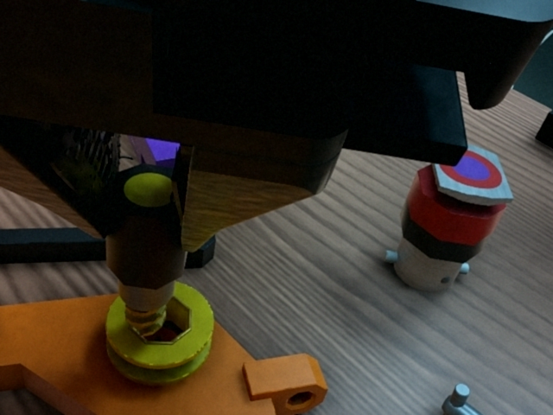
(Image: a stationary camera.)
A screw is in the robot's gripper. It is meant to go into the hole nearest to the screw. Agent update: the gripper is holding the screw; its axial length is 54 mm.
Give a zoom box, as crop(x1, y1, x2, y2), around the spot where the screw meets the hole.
crop(20, 210, 210, 400)
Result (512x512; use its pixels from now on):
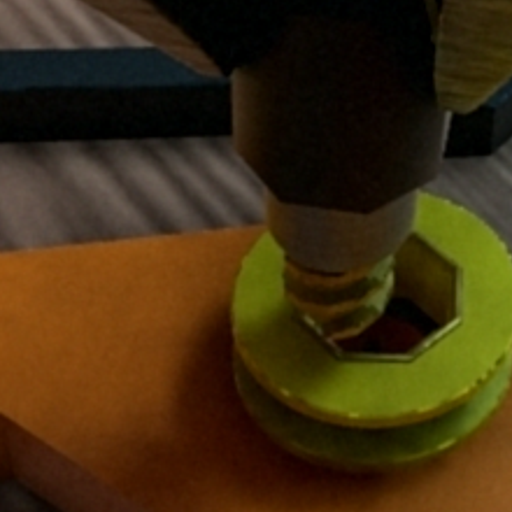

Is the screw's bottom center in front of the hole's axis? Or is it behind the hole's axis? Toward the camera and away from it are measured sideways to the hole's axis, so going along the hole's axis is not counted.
In front

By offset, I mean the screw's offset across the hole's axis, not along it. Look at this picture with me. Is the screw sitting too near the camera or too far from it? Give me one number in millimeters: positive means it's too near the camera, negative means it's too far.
+4.5 mm

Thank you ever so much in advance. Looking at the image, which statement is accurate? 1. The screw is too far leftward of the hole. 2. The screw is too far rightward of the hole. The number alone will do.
1

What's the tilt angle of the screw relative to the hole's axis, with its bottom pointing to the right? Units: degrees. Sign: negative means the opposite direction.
-0.8

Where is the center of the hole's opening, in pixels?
[379, 291]

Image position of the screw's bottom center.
[337, 300]

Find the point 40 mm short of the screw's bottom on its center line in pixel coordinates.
[348, 49]

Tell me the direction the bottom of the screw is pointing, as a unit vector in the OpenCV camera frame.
[-0.17, 0.74, 0.65]

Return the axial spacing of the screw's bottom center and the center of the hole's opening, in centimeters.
0.41 cm

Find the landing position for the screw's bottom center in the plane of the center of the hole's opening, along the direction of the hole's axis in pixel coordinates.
[336, 322]

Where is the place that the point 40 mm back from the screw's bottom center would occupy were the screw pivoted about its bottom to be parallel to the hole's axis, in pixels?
[342, 47]
